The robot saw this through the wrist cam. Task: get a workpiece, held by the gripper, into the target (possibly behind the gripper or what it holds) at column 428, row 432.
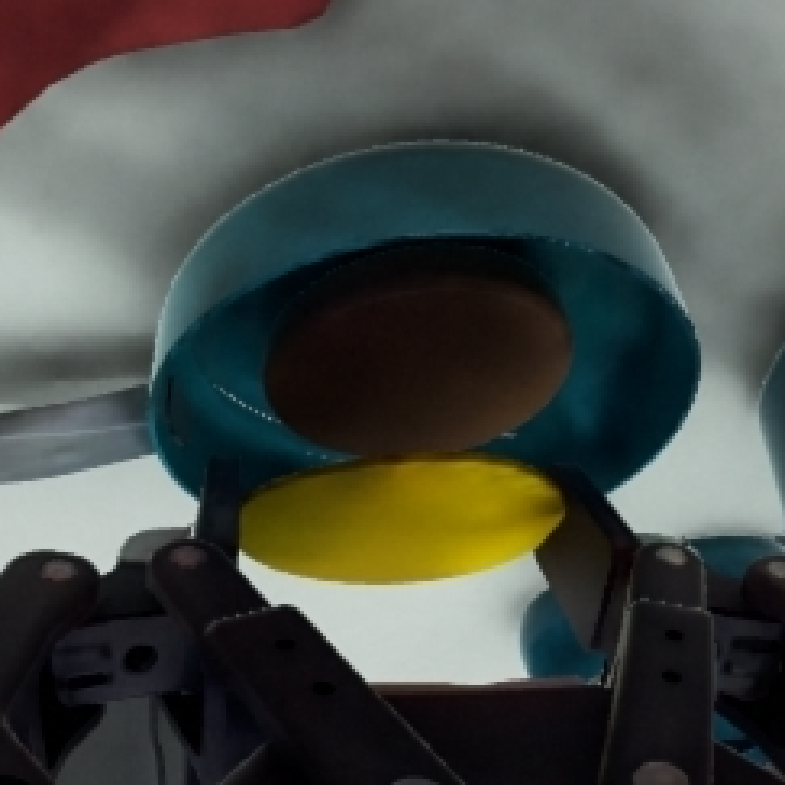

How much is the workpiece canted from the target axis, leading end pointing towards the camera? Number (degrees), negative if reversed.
4
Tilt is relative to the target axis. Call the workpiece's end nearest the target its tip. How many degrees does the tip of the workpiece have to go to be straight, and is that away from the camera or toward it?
4°, away from the camera
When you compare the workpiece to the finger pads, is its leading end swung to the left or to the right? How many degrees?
Unclear from this view: somewhere between 12° left and 44° right. I'd look again from closer, or from another side.
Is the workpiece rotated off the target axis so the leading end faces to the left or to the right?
right
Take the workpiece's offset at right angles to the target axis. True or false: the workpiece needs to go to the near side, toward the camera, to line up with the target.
True
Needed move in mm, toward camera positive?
4.1 mm
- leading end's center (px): [397, 522]
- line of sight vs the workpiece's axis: 69°
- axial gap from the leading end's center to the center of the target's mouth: 17.2 mm
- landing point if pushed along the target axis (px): [391, 447]
